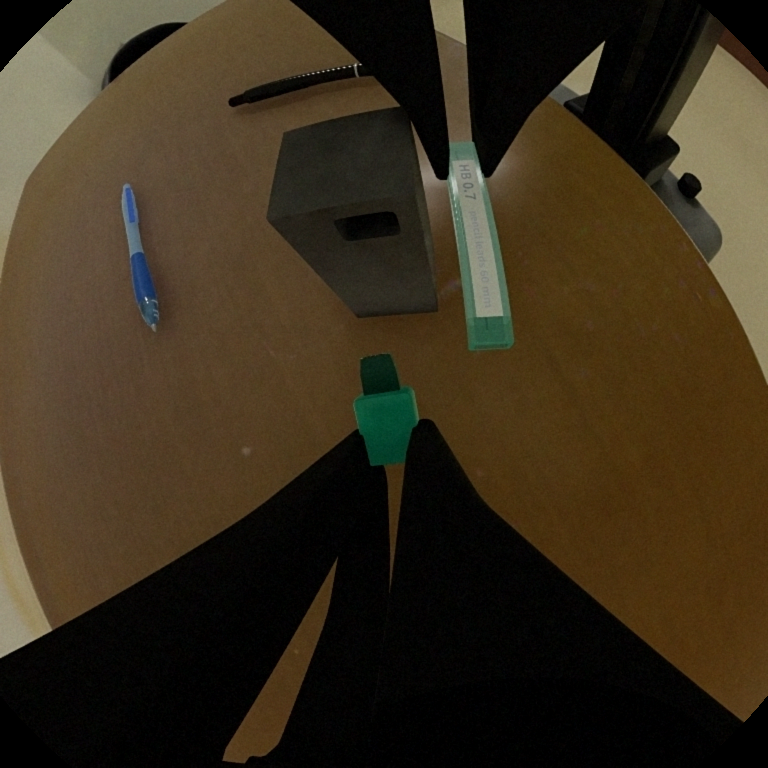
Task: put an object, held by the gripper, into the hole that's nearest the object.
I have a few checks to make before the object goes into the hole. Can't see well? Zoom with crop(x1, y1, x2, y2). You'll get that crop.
crop(160, 70, 620, 530)
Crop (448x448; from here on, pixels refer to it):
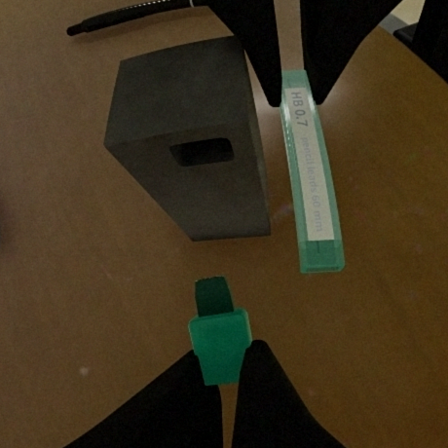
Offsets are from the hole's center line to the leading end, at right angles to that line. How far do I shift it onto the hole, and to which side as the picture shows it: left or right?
1.4 mm to the left
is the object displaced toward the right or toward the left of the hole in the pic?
toward the right
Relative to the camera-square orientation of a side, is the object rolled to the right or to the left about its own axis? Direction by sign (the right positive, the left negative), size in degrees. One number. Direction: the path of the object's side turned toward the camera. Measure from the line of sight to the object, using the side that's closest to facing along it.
-12
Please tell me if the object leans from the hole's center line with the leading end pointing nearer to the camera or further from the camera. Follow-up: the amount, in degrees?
16 degrees nearer
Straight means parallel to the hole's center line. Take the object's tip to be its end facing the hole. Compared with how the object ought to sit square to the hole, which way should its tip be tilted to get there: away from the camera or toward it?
Away from the camera
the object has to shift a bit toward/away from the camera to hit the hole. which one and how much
away, 3.2 mm
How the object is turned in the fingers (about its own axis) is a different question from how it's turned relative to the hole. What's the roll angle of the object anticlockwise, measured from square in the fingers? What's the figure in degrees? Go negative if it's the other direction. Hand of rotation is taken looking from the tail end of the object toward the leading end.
2
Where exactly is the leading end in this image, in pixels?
(210, 278)
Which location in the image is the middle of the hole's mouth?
(202, 152)
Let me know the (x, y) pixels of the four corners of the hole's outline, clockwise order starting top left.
(166, 146), (228, 136), (236, 160), (180, 167)
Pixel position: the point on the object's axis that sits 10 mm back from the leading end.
(220, 331)
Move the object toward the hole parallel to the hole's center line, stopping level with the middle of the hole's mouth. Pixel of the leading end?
(209, 144)
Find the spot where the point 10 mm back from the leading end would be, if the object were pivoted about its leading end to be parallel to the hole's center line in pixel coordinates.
(210, 333)
